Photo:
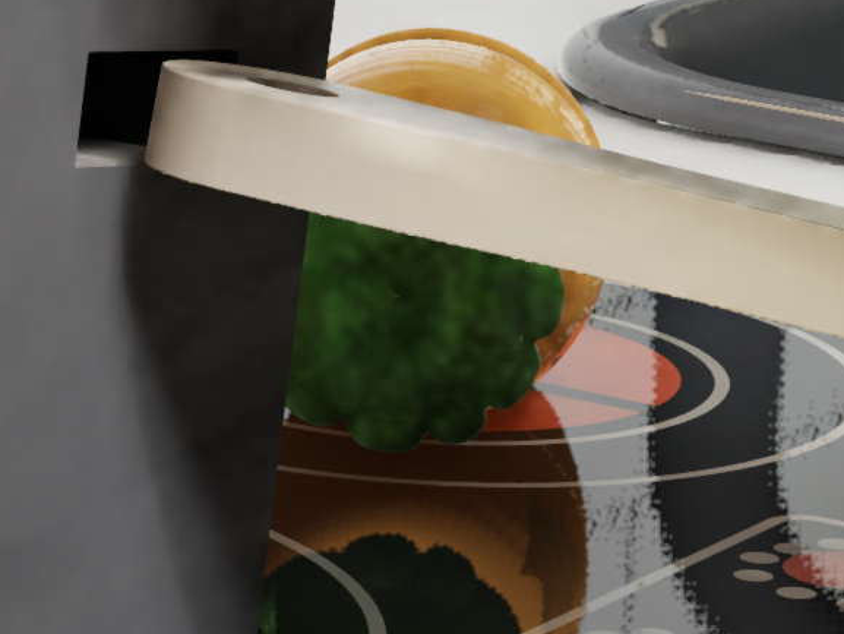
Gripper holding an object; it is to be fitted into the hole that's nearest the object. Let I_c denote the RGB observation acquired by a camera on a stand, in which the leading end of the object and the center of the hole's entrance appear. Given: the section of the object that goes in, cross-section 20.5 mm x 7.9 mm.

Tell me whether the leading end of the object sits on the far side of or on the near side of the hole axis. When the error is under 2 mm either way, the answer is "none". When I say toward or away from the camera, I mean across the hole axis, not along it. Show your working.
Leading end at x=167, y=108, hole at x=158, y=107
Gap along the axis ≈ 0.9 mm
Pushed straight in, it lands at x=157, y=106
Its miss has a component of 0.4 px to the near side
Scale that way ≈ 6.82 px/mm
Offset = 0.4 / 6.82 = 0.1 mm
Answer: none
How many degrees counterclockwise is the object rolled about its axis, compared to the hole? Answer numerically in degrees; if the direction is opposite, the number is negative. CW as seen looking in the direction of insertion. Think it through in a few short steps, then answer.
Across its leading end, its midline runs from x=158, y=157 to x=177, y=59
Matched to the hole, that would run from x=159, y=157 to x=176, y=59
So it's rolled about 1° clockwise
Answer: -1
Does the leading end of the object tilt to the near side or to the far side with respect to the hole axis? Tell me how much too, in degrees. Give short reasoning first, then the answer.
Leading end at x=167, y=108
50 mm back along its center line: x=748, y=250
If it were straight, that would be at x=728, y=212
The difference has a component of 30.7 px to the far side
At about 5.87 px/mm, that's 30.7 / 5.87 = 5.2 mm
Its rear end leans asin(5.2 / 50) = 6° that way, so its leading end points to the near side
Answer: 6 degrees to the near side
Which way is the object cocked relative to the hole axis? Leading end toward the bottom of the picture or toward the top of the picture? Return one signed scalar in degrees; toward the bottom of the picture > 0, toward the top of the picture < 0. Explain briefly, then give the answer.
Leading end at x=167, y=108
50 mm back along its center line: x=748, y=250
If it were straight, that would be at x=728, y=212
The difference has a component of 34.1 px toward the bottom of the picture
At about 13.28 px/mm, that's 34.1 / 13.28 = 2.6 mm
Its rear end leans asin(2.6 / 50) = 3° that way, so its leading end points toward the top of the picture
Answer: -3
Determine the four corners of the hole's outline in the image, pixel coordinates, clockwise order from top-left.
x=88, y=51, x=238, y=50, x=224, y=161, x=74, y=167
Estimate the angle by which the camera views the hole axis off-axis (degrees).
58
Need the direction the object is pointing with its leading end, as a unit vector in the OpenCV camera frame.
[-0.92, -0.23, 0.32]
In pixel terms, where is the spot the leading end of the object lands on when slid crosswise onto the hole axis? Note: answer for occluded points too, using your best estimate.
x=168, y=109
